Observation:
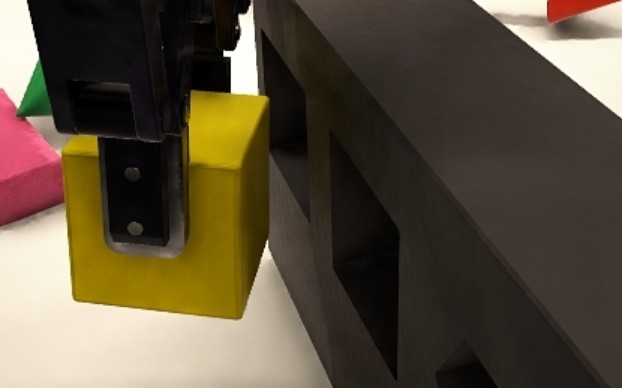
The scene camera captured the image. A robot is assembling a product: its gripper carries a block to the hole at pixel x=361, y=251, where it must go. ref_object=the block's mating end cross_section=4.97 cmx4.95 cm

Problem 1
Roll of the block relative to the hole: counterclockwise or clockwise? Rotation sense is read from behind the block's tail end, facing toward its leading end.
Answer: counterclockwise
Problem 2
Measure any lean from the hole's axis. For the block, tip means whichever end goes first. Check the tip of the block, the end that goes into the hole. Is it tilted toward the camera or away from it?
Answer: Toward the camera
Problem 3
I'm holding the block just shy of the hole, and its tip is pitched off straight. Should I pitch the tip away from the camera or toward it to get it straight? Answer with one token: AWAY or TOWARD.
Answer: AWAY
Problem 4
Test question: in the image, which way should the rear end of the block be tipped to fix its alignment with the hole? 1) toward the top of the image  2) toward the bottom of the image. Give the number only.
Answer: 2
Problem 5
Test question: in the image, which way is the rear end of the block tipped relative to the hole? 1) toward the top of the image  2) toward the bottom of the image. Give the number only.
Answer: 1
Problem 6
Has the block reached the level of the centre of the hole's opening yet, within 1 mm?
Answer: no
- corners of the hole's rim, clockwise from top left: (329, 126), (400, 230), (396, 385), (332, 267)
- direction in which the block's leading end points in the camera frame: [0.98, 0.08, -0.16]
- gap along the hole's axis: 21.8 mm
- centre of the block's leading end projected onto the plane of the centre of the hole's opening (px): (328, 190)
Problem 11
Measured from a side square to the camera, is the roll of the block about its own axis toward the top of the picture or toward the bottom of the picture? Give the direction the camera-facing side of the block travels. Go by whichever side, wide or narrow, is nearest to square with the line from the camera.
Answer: down
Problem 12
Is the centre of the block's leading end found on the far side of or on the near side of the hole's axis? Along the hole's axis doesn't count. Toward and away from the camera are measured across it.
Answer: far side
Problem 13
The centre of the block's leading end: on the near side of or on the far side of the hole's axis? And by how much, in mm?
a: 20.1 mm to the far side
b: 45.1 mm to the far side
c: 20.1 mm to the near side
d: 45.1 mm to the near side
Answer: a
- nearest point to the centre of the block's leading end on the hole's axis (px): (285, 268)
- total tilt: 26 deg
